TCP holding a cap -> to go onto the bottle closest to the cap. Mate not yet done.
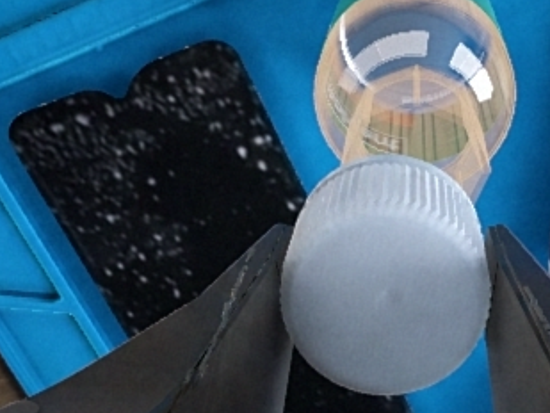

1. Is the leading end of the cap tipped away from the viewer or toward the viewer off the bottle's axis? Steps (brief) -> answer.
Leading end at (388, 243)
20 mm back along its center line: (384, 294)
If it were straight, that would be at (385, 307)
The difference has a component of 13.0 px toward the viewer
At about 5.82 px/mm, that's 13.0 / 5.82 = 2.2 mm
Its back end leans asin(2.2 / 20) = 6° that way, so its leading end points away from the viewer
Answer: Away

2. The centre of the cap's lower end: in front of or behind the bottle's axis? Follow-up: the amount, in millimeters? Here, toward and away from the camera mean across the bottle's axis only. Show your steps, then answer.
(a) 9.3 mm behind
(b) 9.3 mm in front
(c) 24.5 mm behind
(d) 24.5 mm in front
Leading end at (388, 243), bottle at (415, 170)
Gap along the axis ≈ 9.8 mm
Pushed straight on, it lands at (389, 217)
Its miss has a component of 47.4 px away from the viewer
Scale that way ≈ 5.07 px/mm
Offset = 47.4 / 5.07 = 9.3 mm
Answer: a

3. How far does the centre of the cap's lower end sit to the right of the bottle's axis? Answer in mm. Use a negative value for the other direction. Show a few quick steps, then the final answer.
Leading end at (388, 243), bottle at (415, 170)
Gap along the axis ≈ 9.8 mm
Pushed straight on, it lands at (389, 217)
Its miss has a component of 24.6 px to the left
Scale that way ≈ 5.58 px/mm
Offset = 24.6 / 5.58 = 4.4 mm
Answer: -4.4

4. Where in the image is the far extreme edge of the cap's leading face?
(386, 328)

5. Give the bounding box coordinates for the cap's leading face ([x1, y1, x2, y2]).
[295, 153, 481, 328]

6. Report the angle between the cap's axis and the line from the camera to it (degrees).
22

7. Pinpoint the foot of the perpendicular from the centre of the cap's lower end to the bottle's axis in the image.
(415, 194)

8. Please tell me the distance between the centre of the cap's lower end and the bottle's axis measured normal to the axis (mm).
10.3
